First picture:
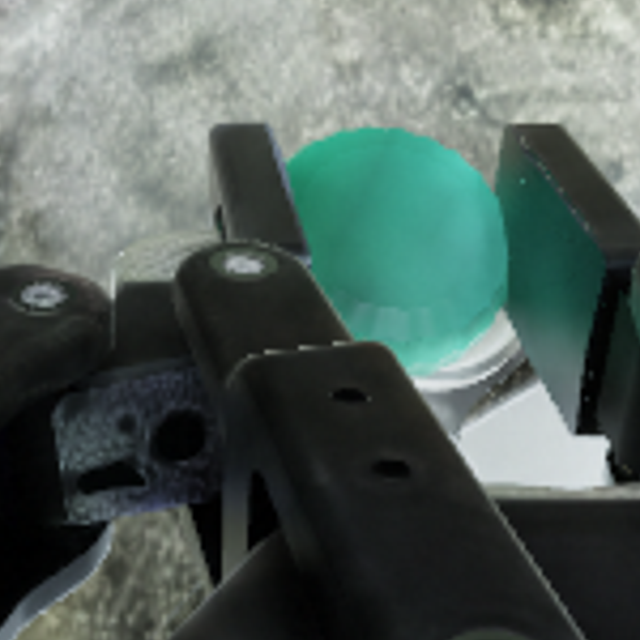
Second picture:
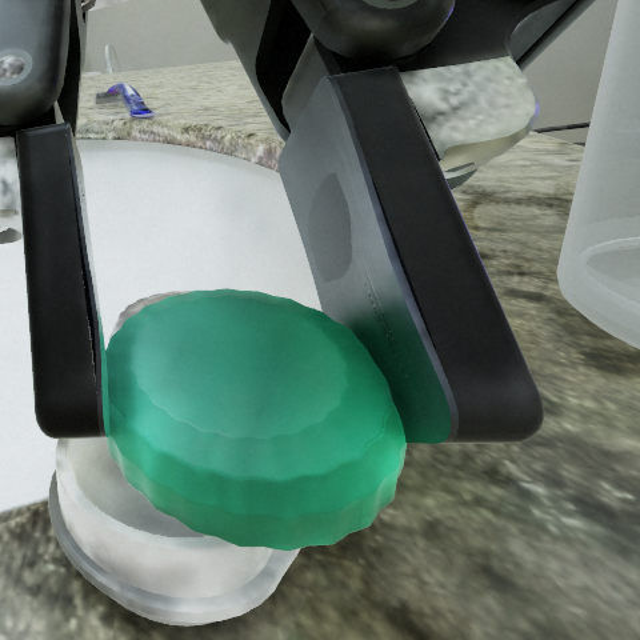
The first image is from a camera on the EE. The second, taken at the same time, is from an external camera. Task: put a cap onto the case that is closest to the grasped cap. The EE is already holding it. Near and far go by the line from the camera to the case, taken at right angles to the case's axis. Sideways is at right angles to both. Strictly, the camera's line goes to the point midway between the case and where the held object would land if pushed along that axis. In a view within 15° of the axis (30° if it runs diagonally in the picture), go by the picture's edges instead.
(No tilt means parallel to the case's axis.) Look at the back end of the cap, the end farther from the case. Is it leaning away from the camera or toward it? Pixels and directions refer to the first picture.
Away
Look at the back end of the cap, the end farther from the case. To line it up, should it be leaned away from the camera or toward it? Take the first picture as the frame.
Toward it
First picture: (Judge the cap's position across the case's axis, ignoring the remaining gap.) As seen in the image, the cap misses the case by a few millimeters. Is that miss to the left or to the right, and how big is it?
To the left, 8 mm
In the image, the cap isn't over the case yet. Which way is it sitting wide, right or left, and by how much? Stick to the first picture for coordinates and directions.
Left, 8 mm
